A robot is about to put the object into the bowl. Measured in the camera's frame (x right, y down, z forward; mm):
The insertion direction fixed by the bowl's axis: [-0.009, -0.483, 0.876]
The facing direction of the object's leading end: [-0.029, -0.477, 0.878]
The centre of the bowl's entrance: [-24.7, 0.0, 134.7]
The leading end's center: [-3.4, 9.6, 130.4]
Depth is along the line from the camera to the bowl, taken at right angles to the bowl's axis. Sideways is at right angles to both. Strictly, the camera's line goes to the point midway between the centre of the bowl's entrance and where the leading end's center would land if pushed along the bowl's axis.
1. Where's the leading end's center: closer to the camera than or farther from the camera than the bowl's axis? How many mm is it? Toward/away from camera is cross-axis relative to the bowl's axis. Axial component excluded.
2.3 mm farther

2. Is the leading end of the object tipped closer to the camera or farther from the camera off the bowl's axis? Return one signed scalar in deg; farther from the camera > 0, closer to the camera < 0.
0.6

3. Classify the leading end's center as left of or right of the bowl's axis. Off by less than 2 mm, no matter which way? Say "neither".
Right

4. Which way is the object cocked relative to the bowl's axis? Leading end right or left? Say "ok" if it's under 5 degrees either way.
ok
